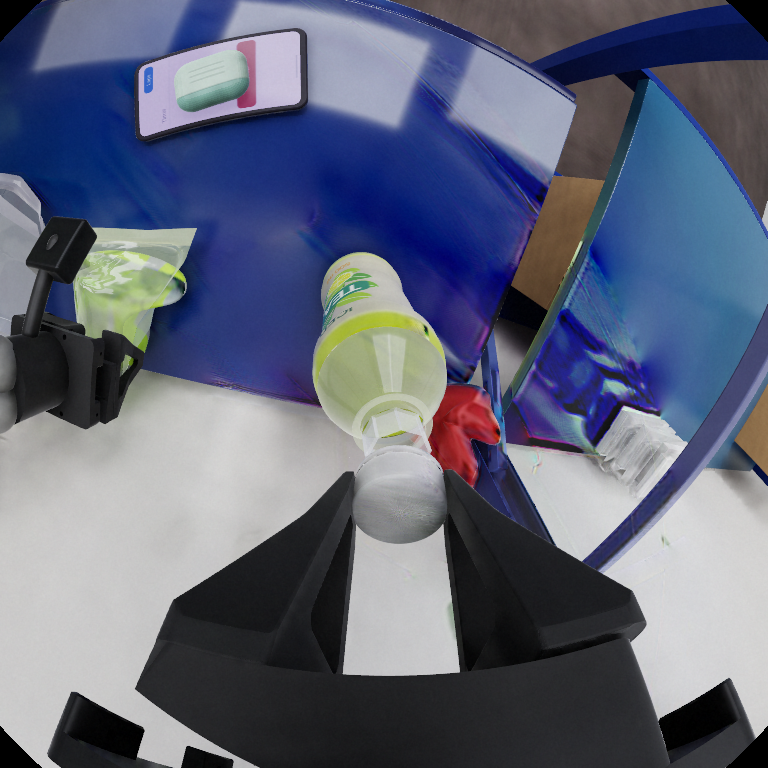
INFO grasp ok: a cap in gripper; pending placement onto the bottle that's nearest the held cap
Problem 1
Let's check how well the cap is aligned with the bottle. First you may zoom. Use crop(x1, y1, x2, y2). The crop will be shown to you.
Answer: crop(300, 370, 470, 540)
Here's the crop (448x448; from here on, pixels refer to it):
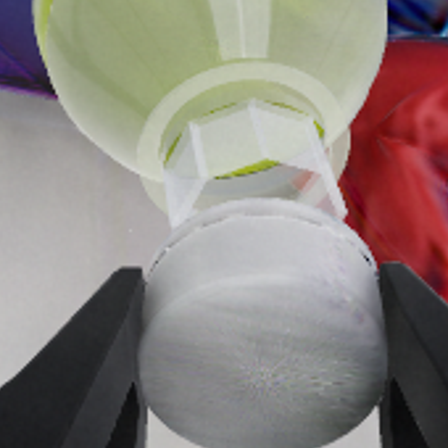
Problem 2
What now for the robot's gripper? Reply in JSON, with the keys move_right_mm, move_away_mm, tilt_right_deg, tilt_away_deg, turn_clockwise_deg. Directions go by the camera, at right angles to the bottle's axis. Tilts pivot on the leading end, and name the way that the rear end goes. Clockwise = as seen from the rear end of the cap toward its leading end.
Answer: {"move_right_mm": 2.3, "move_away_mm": -3.0, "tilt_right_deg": 8, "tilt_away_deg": 11, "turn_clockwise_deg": 0}
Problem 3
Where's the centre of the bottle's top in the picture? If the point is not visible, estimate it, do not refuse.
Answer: [261, 219]
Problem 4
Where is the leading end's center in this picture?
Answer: [262, 296]
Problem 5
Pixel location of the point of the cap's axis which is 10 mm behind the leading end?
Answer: [262, 346]
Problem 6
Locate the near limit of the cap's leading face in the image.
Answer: [241, 199]
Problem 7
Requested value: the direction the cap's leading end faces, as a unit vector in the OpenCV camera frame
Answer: [0.03, -0.38, 0.92]
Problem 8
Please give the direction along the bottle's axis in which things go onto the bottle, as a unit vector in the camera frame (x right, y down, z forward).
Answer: [-0.14, -0.53, 0.84]
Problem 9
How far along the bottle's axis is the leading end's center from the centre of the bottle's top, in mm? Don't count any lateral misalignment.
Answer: 11 mm
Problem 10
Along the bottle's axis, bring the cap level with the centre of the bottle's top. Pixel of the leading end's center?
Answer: [248, 238]
